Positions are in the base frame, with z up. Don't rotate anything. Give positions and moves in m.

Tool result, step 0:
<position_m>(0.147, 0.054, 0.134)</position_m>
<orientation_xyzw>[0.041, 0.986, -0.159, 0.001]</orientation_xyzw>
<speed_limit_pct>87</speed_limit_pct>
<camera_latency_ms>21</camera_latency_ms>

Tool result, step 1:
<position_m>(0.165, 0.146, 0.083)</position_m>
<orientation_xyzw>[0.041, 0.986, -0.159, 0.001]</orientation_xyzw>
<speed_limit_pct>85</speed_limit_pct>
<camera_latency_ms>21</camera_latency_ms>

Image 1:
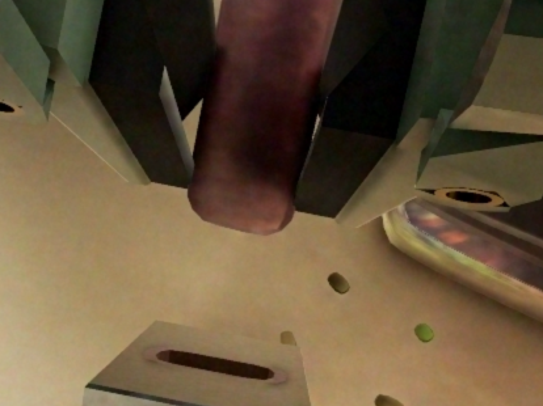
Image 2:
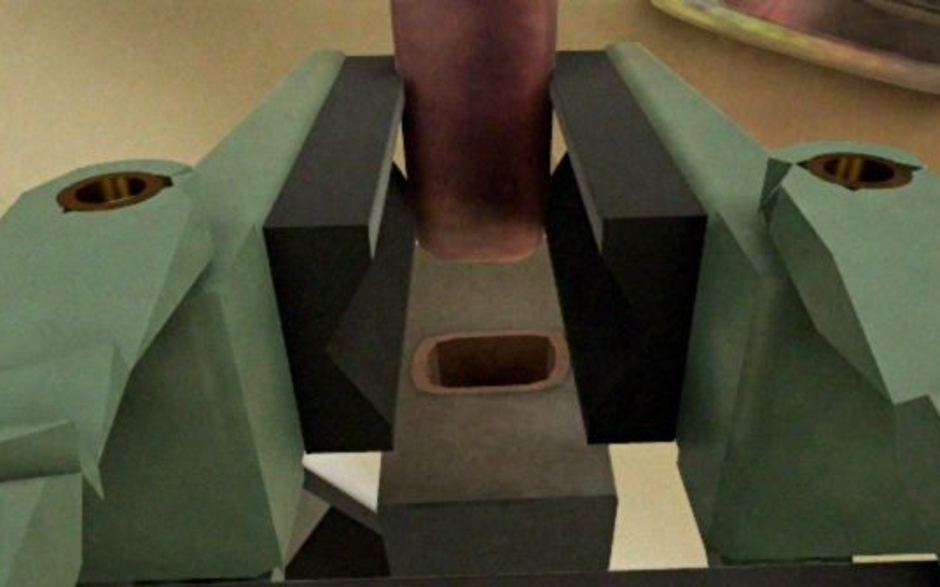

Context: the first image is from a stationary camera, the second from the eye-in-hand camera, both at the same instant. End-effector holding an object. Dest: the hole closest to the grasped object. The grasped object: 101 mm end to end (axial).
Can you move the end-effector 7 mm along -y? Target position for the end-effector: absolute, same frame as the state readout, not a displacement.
(0.165, 0.139, 0.083)
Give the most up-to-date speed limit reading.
85%
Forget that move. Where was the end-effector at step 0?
(0.147, 0.054, 0.134)
